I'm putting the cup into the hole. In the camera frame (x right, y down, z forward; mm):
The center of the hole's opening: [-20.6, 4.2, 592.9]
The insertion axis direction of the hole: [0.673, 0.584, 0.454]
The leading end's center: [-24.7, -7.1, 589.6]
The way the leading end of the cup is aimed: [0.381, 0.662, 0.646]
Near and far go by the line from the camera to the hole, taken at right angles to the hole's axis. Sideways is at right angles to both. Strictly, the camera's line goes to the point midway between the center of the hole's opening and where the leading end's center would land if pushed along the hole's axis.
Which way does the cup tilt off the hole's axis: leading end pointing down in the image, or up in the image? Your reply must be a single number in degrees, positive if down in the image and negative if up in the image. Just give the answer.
+14
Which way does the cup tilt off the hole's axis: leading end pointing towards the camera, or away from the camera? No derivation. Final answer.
Away
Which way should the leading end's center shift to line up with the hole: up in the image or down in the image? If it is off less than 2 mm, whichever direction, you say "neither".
Down
